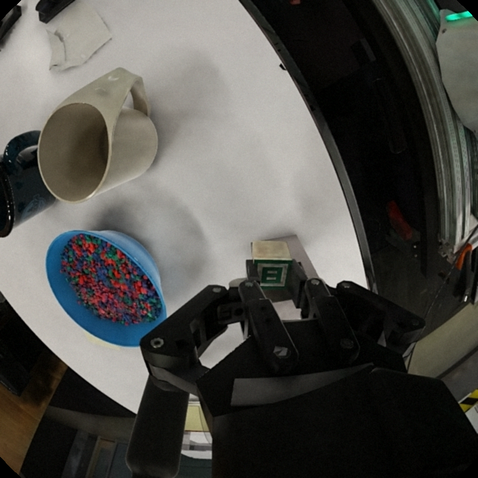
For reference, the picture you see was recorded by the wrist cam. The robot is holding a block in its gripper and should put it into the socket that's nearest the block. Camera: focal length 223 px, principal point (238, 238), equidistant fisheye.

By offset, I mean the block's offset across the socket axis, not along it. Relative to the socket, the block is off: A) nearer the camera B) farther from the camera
A
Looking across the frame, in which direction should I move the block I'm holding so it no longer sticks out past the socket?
To the right.
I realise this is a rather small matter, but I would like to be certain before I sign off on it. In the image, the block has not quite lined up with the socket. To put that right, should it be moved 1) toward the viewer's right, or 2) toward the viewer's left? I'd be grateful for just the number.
1
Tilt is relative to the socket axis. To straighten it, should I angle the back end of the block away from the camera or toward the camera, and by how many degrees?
Away from the camera, 4 degrees
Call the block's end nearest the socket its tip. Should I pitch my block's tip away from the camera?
No.
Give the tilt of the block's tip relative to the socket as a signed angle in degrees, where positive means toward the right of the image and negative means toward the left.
-13°
